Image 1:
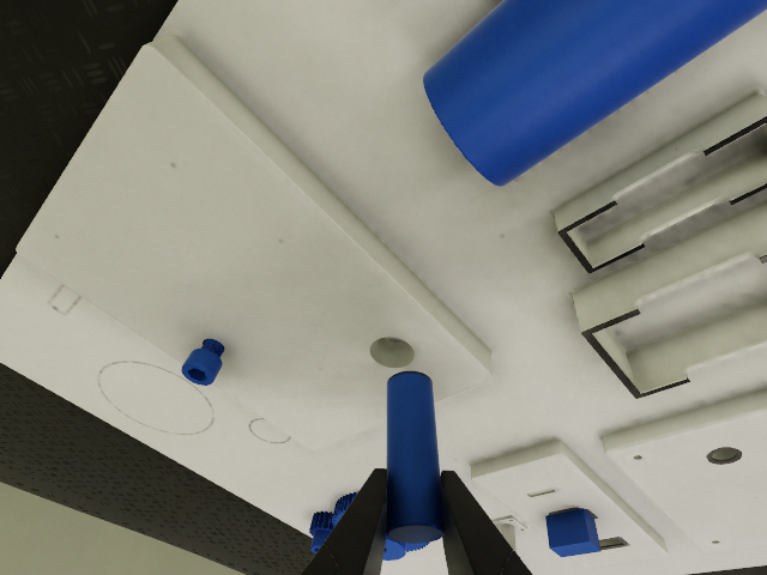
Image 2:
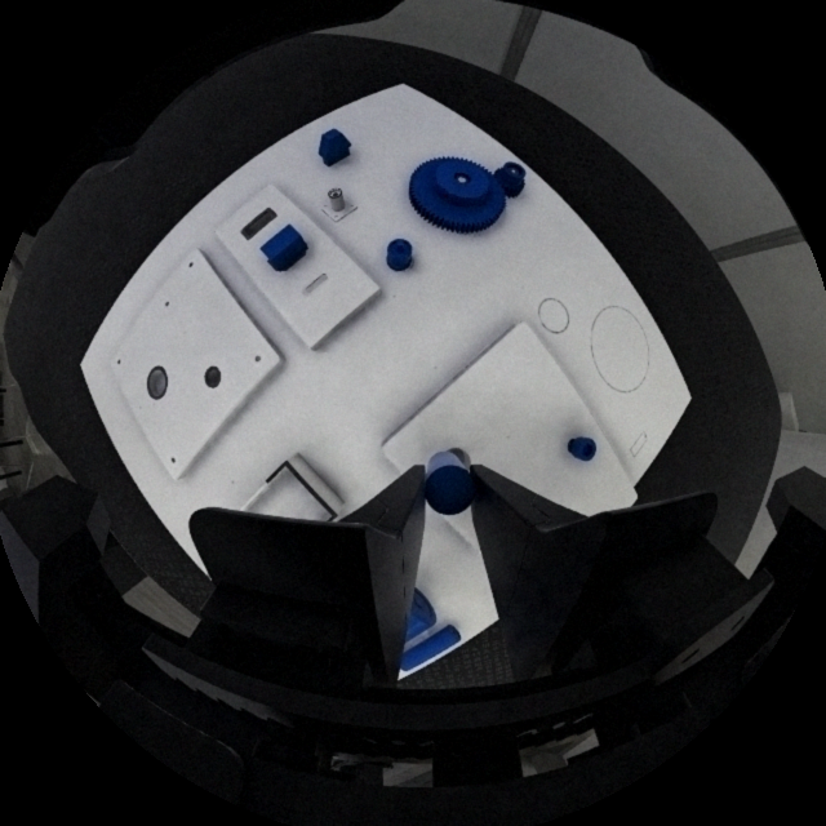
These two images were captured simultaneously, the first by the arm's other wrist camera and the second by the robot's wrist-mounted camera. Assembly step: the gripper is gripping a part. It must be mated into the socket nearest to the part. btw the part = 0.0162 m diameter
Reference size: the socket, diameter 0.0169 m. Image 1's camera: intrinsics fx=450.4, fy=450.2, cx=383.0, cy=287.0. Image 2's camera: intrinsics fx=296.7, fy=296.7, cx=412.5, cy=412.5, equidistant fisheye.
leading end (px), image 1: (409, 383)
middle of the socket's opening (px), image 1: (391, 353)
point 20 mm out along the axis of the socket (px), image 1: (384, 396)
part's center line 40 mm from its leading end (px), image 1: (414, 500)
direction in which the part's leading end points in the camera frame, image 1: [0.01, -0.70, 0.71]
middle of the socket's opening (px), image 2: (455, 464)
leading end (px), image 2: (444, 468)
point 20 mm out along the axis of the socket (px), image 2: (464, 473)
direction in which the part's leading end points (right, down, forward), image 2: [0.07, 0.04, 1.00]
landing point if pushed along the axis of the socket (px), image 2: (440, 462)
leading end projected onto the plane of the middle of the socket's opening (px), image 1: (412, 357)
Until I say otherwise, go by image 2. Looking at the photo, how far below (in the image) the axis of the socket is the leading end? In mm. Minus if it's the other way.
-1
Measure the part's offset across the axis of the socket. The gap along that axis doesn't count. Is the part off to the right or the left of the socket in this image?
The left
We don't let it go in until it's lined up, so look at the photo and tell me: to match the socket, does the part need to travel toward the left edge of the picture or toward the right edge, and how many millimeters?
Toward the right edge, 8 mm
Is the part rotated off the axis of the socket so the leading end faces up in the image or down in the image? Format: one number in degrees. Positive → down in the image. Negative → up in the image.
+4.9
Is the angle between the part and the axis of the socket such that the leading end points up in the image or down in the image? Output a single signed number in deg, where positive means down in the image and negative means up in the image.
+4.9
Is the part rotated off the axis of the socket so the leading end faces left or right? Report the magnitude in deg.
right, 7.9°
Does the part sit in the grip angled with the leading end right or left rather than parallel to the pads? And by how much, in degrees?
right, 2.0°
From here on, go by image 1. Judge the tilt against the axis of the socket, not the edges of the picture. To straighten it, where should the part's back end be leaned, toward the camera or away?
It should be leaned toward the camera.
